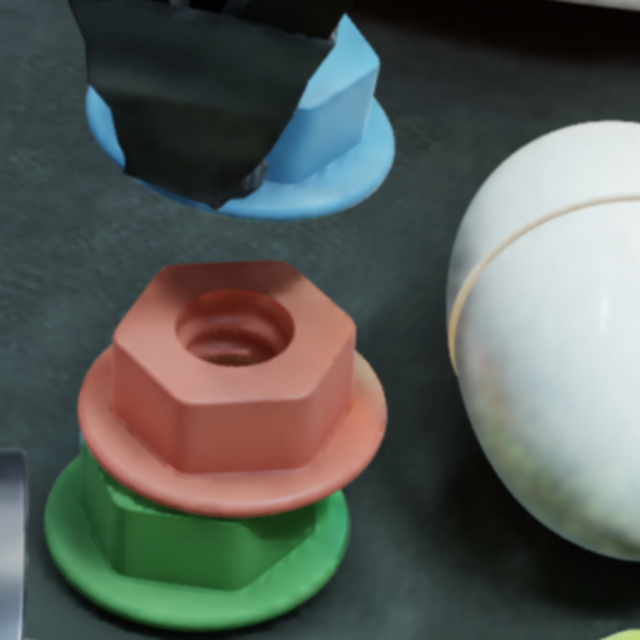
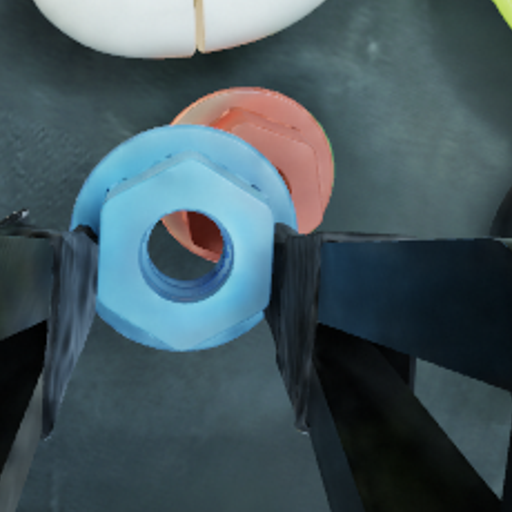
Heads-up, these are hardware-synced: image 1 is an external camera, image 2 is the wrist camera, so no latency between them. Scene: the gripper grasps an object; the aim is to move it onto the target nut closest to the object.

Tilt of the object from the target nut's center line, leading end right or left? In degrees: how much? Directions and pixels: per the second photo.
0 deg

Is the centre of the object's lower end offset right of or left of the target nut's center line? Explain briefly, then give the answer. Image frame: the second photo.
Leading end at (184, 236), target nut at (254, 197)
Gap along the axis ≈ 16.6 mm
Pushed straight on, it lands at (177, 202)
Its miss has a component of 74.5 px left
Scale that way ≈ 5.82 px/mm
Offset = 74.5 / 5.82 = 12.8 mm
Answer: Left

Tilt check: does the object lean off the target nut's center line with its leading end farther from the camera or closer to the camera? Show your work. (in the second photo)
Leading end at (184, 236)
10 mm back along its center line: (186, 251)
If it were straight, that would be at (190, 261)
The difference has a component of 10.8 px closer to the camera
At about 6.67 px/mm, that's 10.8 / 6.67 = 1.6 mm
Its rear end leans asin(1.6 / 10) = 9° that way, so its leading end points farther from the camera
Answer: Farther
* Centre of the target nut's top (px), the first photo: (234, 327)
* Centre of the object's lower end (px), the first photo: (238, 133)
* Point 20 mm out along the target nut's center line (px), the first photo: (238, 184)
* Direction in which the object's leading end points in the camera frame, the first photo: [-0.18, 0.82, 0.55]
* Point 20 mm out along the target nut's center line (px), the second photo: (276, 237)
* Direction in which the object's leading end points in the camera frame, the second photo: [-0.08, -0.04, 1.00]
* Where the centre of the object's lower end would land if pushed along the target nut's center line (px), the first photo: (235, 250)
